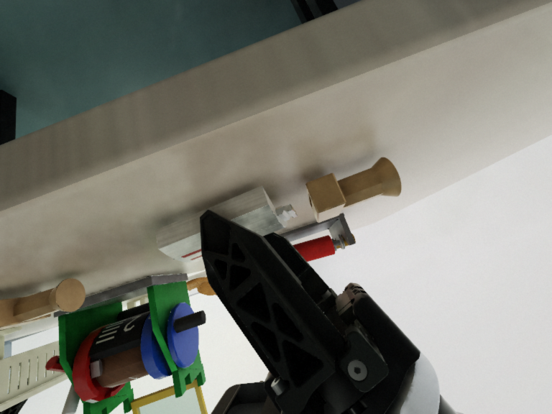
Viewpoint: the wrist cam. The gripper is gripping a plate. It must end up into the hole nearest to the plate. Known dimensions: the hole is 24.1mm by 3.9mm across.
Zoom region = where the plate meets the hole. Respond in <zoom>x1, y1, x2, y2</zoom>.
<zoom>170, 140, 350, 320</zoom>
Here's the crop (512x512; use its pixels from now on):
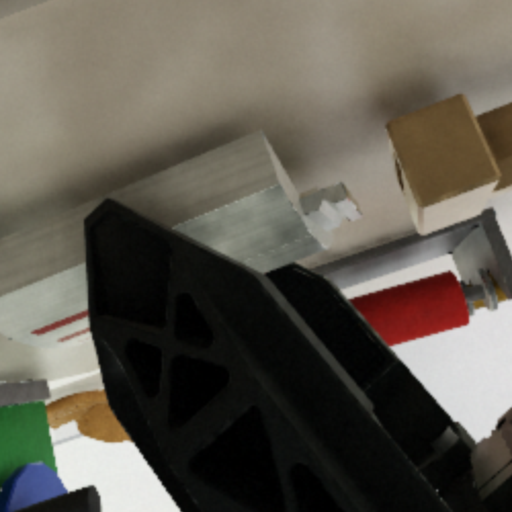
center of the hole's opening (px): (399, 174)
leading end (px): (353, 200)
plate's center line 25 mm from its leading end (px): (239, 245)
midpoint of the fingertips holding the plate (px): (167, 224)
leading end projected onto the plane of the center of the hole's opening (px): (402, 182)
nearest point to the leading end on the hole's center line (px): (350, 192)

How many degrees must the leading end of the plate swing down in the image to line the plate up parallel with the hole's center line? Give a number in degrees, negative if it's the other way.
2

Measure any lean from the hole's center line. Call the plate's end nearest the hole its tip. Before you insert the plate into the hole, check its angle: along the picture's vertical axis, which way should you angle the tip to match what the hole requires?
Down

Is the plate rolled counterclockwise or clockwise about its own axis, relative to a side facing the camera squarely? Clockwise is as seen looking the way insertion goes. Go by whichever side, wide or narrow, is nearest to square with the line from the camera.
counterclockwise

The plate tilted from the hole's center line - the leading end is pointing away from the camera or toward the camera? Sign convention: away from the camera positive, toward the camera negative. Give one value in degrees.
-1
